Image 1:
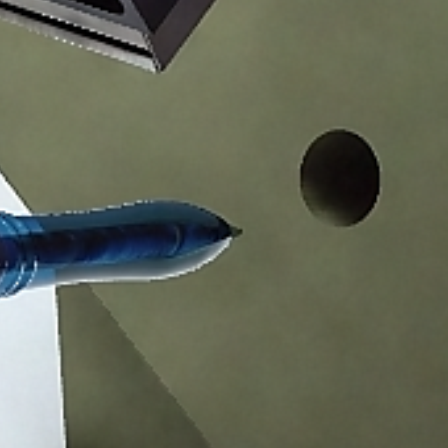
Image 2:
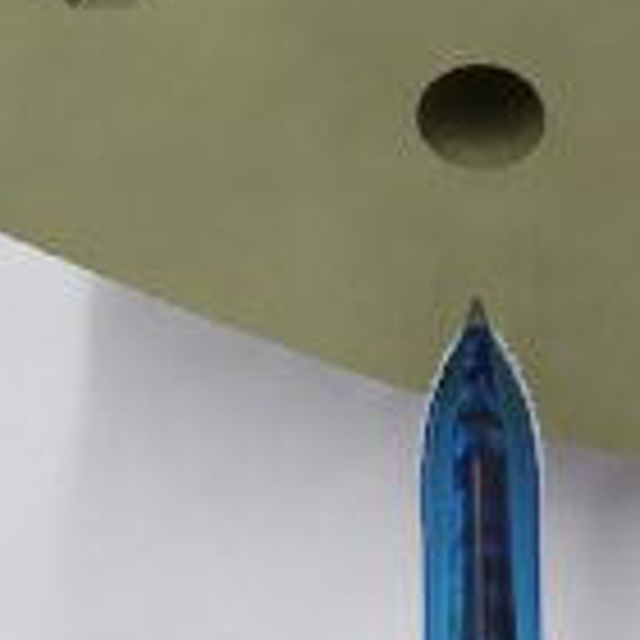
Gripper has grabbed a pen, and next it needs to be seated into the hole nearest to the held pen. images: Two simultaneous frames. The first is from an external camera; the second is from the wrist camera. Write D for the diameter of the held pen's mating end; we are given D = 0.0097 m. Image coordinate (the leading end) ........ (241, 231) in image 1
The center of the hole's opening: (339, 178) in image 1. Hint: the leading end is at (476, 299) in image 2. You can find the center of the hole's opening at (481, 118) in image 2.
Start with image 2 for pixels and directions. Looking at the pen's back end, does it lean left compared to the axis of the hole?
no
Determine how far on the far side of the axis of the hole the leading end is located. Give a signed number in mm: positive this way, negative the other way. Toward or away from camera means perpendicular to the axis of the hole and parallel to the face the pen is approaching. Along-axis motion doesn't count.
6.8
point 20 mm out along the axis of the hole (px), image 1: (249, 181)
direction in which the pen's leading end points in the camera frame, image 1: [0.58, -0.02, 0.81]
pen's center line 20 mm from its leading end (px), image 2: (480, 472)
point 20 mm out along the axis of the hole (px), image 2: (472, 250)
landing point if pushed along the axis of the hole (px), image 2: (483, 173)
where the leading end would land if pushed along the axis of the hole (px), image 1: (326, 228)
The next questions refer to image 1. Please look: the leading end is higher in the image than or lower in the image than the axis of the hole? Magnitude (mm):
6.4 mm lower
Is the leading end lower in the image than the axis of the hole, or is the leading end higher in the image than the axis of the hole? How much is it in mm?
6.4 mm lower
